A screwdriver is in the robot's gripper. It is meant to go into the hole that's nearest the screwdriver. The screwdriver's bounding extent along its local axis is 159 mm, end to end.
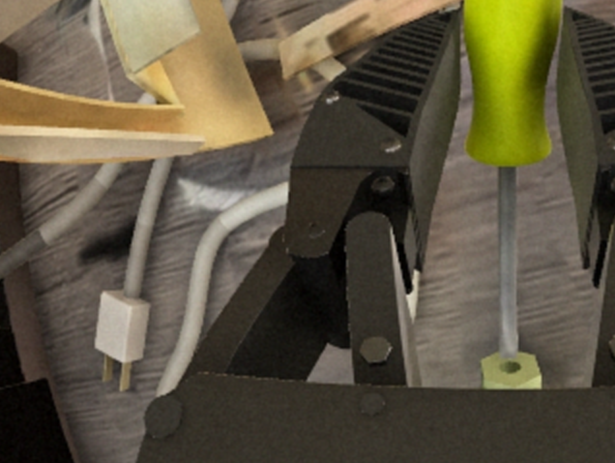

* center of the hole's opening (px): (510, 367)
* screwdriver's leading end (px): (508, 358)
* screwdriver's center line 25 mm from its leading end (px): (507, 295)
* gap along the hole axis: 1.5 mm
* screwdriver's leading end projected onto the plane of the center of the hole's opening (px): (508, 361)
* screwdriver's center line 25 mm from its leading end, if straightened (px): (508, 294)
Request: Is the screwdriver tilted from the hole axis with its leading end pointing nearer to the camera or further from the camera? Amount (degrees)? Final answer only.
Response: 0 degrees
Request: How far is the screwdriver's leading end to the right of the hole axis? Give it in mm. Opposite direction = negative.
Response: -0.5
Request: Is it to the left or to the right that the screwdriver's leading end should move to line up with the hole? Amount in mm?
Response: 0.5 mm right
